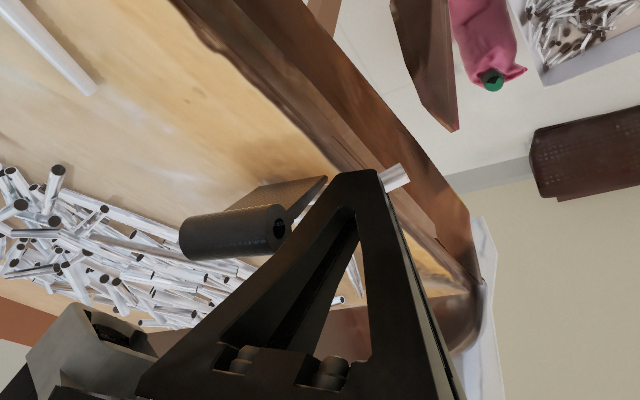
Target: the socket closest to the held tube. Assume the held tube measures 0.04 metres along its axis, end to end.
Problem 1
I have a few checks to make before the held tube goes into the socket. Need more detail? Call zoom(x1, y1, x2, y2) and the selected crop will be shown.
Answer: zoom(250, 180, 350, 280)
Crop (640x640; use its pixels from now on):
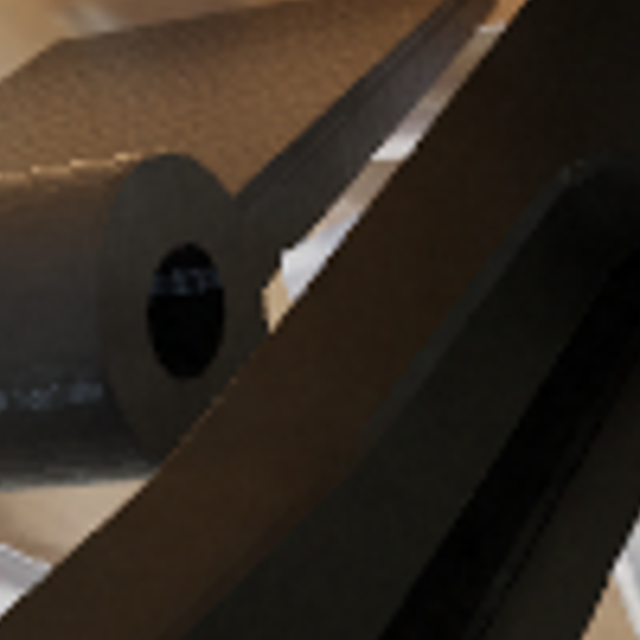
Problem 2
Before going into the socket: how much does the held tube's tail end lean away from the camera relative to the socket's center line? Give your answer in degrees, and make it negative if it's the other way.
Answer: 11
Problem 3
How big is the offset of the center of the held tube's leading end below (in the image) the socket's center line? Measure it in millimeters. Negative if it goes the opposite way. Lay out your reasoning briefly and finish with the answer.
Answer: Leading end at [305, 296], socket at [187, 311]
Gap along the axis ≈ 7.7 mm
Pushed straight in, it lands at [182, 310]
Its miss has a component of 2.1 px up in the image
Scale that way ≈ 18.32 px/mm
Offset = 2.1 / 18.32 = 0.1 mm
=> -0.1
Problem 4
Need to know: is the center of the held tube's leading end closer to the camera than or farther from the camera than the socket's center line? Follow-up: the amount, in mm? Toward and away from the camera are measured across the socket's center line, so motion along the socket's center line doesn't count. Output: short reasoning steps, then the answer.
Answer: Leading end at [305, 296], socket at [187, 311]
Gap along the axis ≈ 7.7 mm
Pushed straight in, it lands at [182, 310]
Its miss has a component of 5.1 px closer to the camera
Scale that way ≈ 9.62 px/mm
Offset = 5.1 / 9.62 = 0.5 mm
=> 0.5 mm closer
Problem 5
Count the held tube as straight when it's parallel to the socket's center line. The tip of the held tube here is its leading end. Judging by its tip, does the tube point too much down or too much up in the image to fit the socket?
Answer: down
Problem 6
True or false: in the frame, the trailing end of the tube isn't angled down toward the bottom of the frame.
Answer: True
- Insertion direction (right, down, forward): [-0.90, 0.13, 0.42]
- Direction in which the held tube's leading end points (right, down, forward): [-0.87, 0.45, 0.19]
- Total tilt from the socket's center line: 22°
